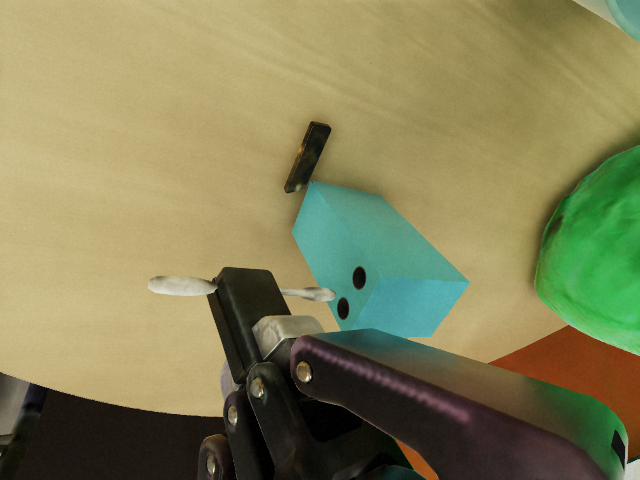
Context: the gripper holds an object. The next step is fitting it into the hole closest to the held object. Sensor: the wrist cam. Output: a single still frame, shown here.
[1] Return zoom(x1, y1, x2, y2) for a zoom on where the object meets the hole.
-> zoom(270, 240, 390, 360)
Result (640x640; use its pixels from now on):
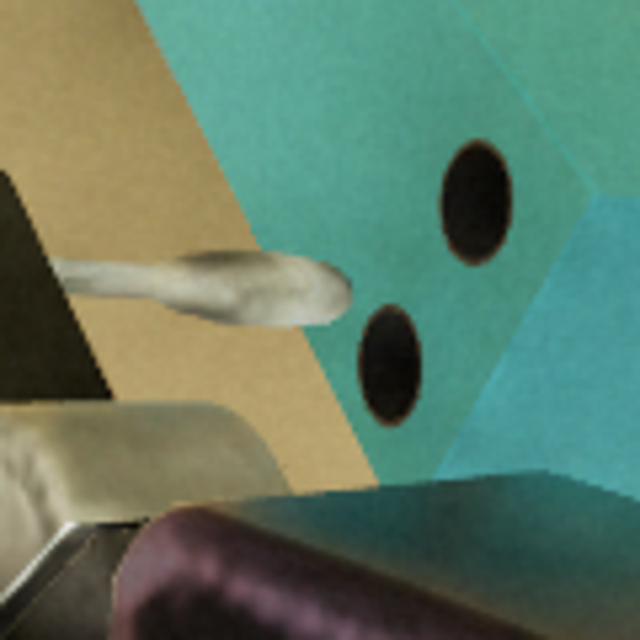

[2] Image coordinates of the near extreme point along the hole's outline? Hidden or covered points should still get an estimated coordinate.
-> [420, 367]

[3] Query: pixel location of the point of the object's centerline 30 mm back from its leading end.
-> [74, 277]

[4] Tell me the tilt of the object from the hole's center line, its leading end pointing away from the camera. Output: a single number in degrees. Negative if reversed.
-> 15

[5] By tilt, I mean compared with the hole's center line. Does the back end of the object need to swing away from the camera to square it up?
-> Yes

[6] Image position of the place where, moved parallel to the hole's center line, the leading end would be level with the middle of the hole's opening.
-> [403, 295]

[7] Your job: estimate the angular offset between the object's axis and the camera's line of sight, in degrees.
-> 43 deg

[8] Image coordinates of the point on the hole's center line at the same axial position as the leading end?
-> [330, 364]

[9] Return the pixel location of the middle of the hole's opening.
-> [389, 365]

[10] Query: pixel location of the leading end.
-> [344, 294]

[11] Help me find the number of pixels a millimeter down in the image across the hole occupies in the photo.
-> 11.4

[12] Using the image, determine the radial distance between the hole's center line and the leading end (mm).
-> 7 mm
